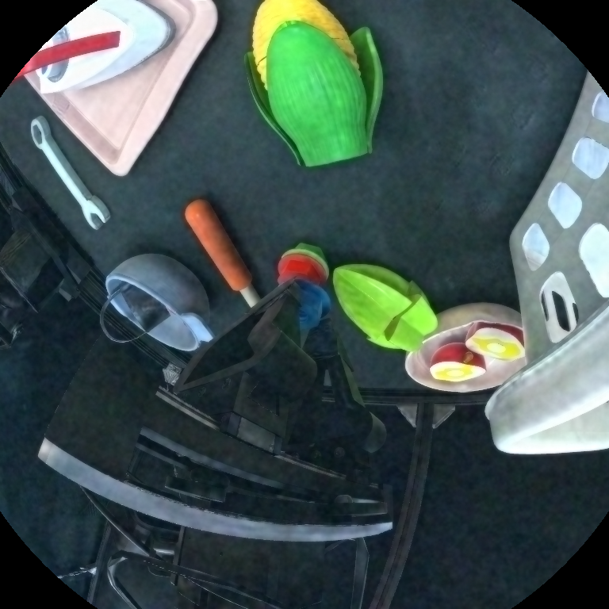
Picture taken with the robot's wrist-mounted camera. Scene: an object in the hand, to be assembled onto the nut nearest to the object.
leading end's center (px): (303, 299)

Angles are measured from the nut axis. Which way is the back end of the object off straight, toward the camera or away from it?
Toward the camera, by 4°.

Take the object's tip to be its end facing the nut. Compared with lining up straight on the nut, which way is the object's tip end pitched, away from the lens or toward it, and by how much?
Away from the lens, 4°
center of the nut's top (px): (296, 285)
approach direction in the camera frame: [0.28, -0.76, 0.58]
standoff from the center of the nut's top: 13.0 mm

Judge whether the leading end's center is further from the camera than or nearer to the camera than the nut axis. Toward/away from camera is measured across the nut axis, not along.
nearer

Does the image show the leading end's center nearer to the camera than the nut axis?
yes

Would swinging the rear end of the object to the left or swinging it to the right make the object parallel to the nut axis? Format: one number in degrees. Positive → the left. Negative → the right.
+1
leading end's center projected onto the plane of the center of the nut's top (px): (308, 284)
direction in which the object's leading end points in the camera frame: [0.25, -0.73, 0.64]
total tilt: 4°
